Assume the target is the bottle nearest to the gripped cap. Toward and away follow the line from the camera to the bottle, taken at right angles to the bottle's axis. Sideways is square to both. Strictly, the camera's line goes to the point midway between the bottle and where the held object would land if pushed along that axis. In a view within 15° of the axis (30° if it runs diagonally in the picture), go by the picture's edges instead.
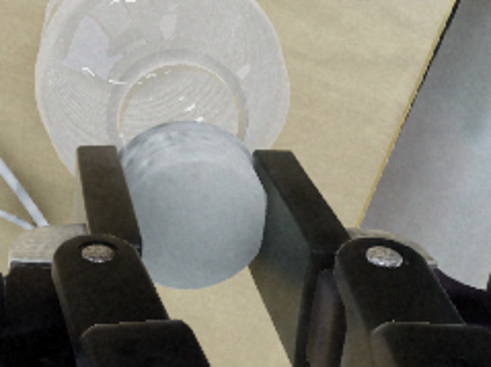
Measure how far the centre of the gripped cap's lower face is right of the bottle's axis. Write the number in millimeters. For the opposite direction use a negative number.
-5
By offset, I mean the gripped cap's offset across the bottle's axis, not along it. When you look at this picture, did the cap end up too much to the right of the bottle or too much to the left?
left
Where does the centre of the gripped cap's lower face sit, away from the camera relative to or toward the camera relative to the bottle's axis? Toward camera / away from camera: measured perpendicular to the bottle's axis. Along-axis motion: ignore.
Away
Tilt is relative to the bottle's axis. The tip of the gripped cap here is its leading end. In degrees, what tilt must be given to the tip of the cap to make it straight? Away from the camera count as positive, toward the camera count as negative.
+10°
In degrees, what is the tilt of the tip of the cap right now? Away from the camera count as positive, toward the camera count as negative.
-10°
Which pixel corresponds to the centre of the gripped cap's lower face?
(180, 193)
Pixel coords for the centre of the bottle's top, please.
(178, 122)
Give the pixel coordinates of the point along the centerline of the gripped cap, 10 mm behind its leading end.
(190, 219)
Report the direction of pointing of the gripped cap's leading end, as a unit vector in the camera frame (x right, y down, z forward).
[-0.03, -0.36, 0.93]
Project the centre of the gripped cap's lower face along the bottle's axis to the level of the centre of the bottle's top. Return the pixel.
(163, 148)
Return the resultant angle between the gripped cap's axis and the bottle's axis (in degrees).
10
